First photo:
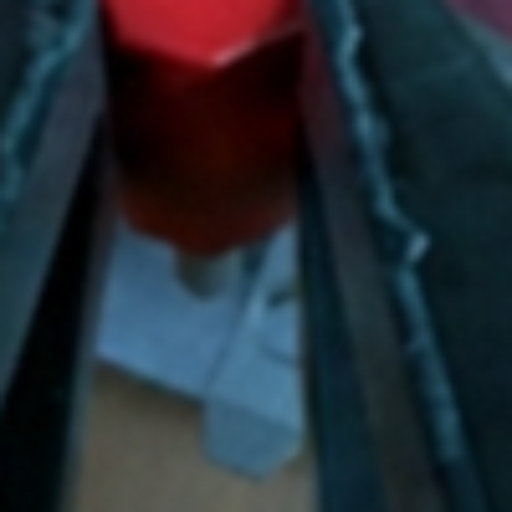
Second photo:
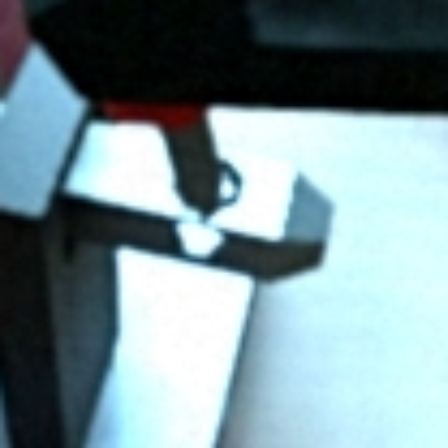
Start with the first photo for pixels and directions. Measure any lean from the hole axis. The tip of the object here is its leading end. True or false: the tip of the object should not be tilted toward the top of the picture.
False
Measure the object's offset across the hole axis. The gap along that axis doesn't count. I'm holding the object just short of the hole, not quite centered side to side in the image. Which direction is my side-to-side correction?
Rightward.
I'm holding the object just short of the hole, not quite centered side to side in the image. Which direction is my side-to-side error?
Leftward.
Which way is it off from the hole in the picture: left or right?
Left
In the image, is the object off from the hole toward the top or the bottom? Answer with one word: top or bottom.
top
